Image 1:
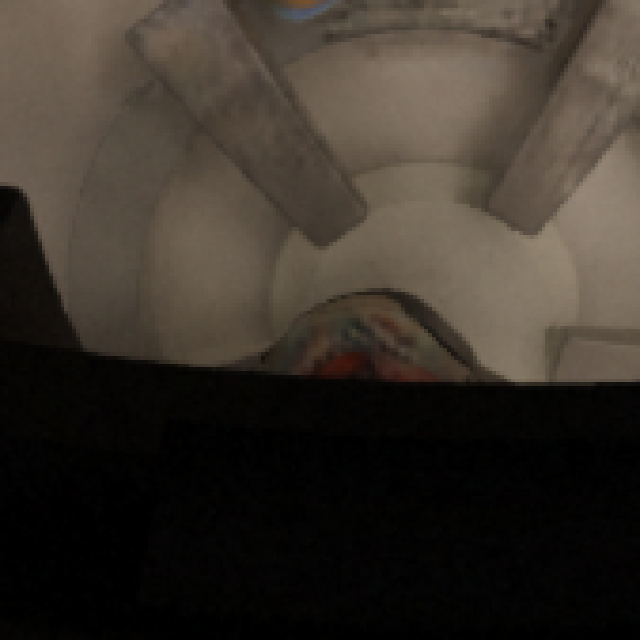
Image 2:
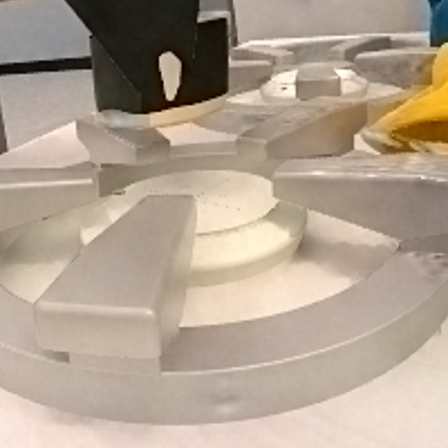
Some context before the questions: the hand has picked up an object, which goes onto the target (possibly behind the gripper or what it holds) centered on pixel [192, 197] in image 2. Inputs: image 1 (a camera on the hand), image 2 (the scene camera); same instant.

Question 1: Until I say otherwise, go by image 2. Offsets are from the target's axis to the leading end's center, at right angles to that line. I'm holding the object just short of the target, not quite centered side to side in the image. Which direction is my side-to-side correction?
Rightward.
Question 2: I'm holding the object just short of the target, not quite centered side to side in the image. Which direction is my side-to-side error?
Leftward.
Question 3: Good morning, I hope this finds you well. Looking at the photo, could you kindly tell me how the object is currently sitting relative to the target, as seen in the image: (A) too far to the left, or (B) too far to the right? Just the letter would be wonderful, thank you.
A
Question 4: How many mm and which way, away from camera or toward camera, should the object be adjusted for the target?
8 mm toward the camera.
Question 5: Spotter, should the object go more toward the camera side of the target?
Yes
